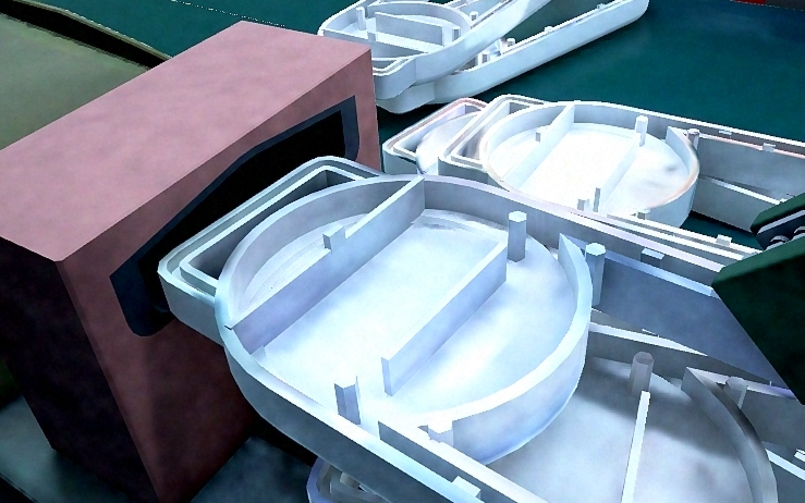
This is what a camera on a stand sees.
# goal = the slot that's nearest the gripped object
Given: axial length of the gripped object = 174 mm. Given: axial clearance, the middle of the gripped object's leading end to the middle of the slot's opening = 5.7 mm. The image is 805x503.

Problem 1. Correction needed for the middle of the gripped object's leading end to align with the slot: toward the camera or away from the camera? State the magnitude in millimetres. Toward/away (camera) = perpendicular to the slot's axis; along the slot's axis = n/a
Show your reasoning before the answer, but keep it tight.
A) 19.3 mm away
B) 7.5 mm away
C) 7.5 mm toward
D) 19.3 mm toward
Leading end at (247, 225), slot at (256, 198)
Gap along the axis ≈ 5.7 mm
Pushed straight in, it lands at (226, 217)
Its miss has a component of 22.6 px toward the camera
Scale that way ≈ 3.02 px/mm
Offset = 22.6 / 3.02 = 7.5 mm
Final answer: B
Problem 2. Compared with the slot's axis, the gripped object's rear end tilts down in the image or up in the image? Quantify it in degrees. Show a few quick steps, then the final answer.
Leading end at (247, 225)
50 mm back along its center line: (450, 320)
If it were straight, that would be at (465, 303)
The difference has a component of 20.1 px down in the image
At about 5.85 px/mm, that's 20.1 / 5.85 = 3.4 mm
Its rear end leans asin(3.4 / 50) = 4° that way, so its leading end points up in the image
Final answer: Down, 4°
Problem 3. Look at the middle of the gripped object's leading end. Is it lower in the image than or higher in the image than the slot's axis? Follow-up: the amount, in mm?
Lower, 5.9 mm
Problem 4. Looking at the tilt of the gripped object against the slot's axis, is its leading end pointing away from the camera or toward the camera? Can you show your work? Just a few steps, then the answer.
Leading end at (247, 225)
50 mm back along its center line: (450, 320)
If it were straight, that would be at (465, 303)
The difference has a component of 7.9 px toward the camera
At about 2.11 px/mm, that's 7.9 / 2.11 = 3.7 mm
Its rear end leans asin(3.7 / 50) = 4° that way, so its leading end points away from the camera
Final answer: Away
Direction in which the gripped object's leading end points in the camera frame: [-0.78, -0.34, 0.52]
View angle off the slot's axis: 52°
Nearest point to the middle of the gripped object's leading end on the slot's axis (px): (277, 205)
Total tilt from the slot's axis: 6°
